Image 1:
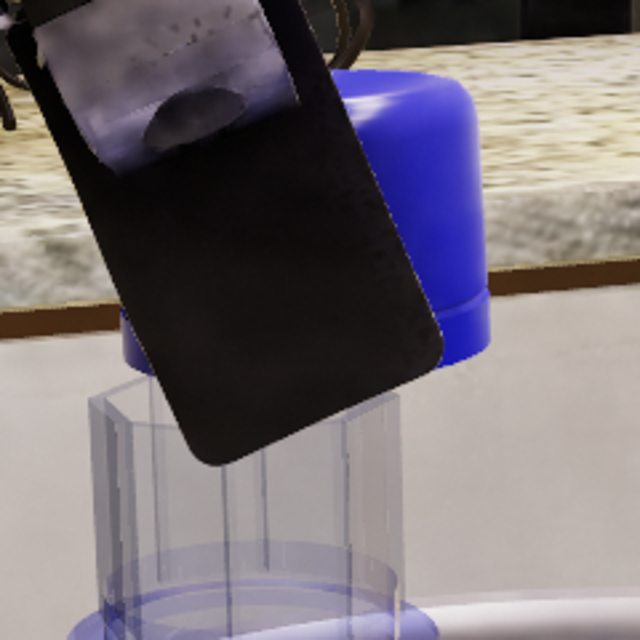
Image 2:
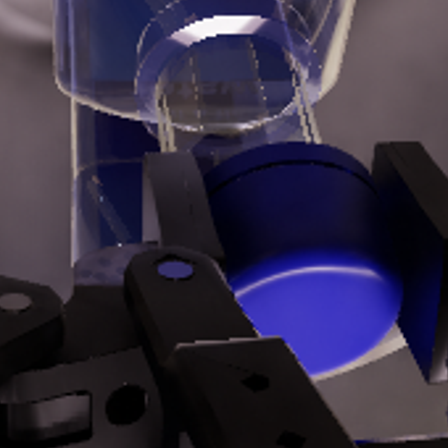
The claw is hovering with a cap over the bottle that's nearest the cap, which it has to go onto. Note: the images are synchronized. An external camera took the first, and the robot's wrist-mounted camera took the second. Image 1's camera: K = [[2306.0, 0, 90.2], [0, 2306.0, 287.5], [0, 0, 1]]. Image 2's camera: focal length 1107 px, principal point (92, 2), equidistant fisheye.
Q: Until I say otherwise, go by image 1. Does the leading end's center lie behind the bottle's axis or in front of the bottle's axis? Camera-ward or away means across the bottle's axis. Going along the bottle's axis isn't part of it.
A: Behind
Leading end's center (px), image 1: (305, 345)
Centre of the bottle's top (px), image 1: (242, 396)
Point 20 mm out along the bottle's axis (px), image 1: (233, 160)
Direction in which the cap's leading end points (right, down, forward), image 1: [0.07, 0.98, 0.18]
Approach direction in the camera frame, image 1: [0.05, 0.98, 0.18]
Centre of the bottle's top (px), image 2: (245, 177)
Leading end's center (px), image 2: (280, 215)
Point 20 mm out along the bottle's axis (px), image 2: (263, 274)
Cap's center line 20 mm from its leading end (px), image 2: (300, 312)
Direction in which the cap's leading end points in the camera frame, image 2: [-0.03, -0.56, 0.83]
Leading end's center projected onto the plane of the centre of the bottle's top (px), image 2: (277, 202)
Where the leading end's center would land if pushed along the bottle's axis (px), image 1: (306, 378)
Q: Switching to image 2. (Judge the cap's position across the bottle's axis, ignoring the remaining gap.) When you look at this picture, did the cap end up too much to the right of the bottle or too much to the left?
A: right
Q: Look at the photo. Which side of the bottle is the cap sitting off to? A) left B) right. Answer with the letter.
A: B
